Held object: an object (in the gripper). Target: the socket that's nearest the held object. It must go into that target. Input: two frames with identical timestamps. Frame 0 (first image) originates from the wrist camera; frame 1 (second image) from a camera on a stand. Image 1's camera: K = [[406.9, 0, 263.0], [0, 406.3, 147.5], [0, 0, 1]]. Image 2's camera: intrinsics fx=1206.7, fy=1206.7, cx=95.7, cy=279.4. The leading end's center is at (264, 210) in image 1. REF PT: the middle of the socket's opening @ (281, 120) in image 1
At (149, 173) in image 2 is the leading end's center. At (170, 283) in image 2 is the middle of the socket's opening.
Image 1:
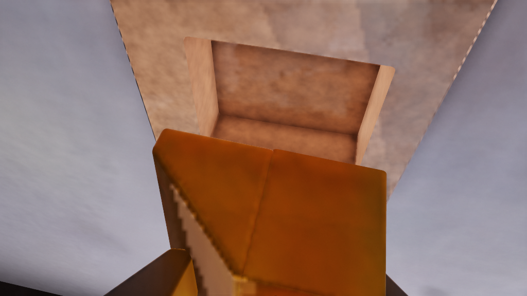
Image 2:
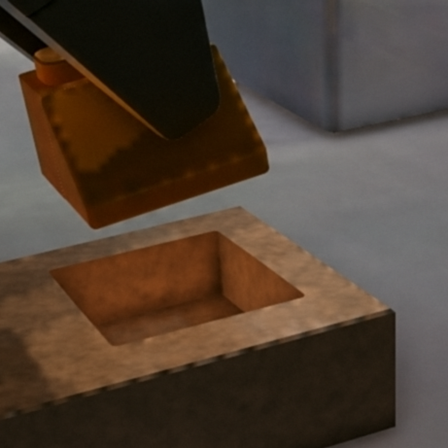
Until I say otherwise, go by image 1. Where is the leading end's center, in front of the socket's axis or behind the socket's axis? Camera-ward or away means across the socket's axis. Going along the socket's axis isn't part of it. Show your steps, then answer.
Image 1: leading end at (264, 210), socket at (281, 120)
Image 2: leading end at (149, 173), socket at (170, 283)
Let g be the gap along the axis, d the offset away from image 1's camera, and s the offset to the right in image 1
s ≈ 0.6 mm
In image 1 it looks 15.3 mm out along the axis: 0.77 g + 0.64 d = 15.3
In image 2 it looks -1.9 mm across the axis (right is positive): 0.96 d - 0.28 s = -1.9
Solving: g = 21.4 mm, d = -1.8 mm
Final answer: in front
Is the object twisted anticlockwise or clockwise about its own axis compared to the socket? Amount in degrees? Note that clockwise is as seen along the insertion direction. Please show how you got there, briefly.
Across its leading end, its midline runs from (173, 191) to (359, 231)
Matched to the socket, that would run from (173, 193) to (360, 229)
So it's rolled about 2° clockwise
Final answer: 2° clockwise
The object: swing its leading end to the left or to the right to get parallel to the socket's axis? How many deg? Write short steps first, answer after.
Leading end at (264, 210)
10 mm back along its center line: (251, 265)
If it were straight, that would be at (251, 268)
The difference has a component of 1.3 px to the left
At about 6.59 px/mm, that's 1.3 / 6.59 = 0.2 mm
Its back end leans asin(0.2 / 10) = 1° that way, so its leading end points to the right
Final answer: 1° left
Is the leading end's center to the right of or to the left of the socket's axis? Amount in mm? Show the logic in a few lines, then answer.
Leading end at (264, 210), socket at (281, 120)
Gap along the axis ≈ 21.4 mm
Pushed straight in, it lands at (285, 115)
Its miss has a component of 2.8 px to the right
Scale that way ≈ 5.01 px/mm
Offset = 2.8 / 5.01 = 0.6 mm
Final answer: 0.6 mm right
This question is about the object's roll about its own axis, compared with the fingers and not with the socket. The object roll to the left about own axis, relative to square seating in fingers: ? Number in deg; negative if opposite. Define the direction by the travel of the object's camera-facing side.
-3
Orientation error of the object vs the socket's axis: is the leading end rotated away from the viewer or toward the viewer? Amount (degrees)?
6° away
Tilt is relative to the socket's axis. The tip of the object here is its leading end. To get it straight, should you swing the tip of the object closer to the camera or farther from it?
closer
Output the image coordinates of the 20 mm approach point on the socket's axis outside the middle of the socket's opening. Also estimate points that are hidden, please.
(261, 207)
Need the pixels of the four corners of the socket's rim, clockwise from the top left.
(182, 35), (396, 66), (353, 183), (204, 157)
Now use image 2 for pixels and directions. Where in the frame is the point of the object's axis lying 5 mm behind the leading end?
(144, 146)
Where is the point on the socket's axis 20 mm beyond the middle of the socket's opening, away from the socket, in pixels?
(161, 179)
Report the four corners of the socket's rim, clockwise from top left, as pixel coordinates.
(46, 271), (218, 229), (307, 296), (112, 347)
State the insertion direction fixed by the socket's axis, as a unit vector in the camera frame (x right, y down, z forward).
[0.10, 0.91, 0.41]
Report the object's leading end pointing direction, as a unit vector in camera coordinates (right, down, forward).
[0.20, 0.87, 0.45]
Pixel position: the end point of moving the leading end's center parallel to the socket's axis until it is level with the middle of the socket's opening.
(159, 283)
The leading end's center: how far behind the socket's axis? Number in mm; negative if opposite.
0.0
